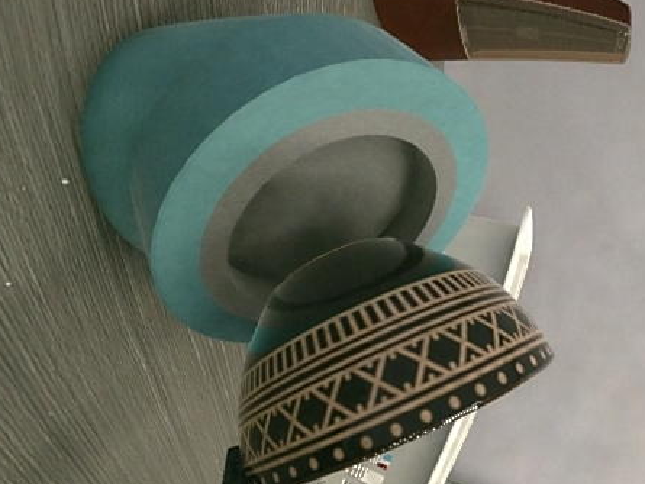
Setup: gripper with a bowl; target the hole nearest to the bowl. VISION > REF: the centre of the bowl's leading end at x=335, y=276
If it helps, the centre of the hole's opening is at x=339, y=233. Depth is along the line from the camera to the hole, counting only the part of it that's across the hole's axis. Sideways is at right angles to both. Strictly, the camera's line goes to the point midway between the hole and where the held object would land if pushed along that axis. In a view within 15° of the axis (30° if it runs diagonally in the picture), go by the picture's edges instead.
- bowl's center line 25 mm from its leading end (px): x=364, y=337
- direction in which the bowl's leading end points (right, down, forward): [-0.38, -0.90, 0.23]
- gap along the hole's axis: 8 mm
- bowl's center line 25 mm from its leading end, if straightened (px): x=367, y=330
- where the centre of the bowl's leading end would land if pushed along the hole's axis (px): x=326, y=260
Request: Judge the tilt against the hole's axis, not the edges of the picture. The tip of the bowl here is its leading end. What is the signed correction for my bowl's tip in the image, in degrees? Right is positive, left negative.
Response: -5.4°
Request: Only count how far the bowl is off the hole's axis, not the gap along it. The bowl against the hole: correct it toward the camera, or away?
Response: toward the camera
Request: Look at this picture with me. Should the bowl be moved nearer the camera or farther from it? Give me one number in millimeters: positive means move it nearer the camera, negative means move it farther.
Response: +10 mm
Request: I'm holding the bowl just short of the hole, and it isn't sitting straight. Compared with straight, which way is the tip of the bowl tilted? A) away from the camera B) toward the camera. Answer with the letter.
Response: B
